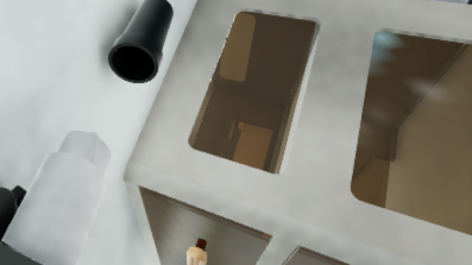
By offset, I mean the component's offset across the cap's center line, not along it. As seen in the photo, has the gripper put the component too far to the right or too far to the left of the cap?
It has put it too far to the left.

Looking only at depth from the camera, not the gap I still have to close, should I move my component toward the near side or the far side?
Toward the far side.
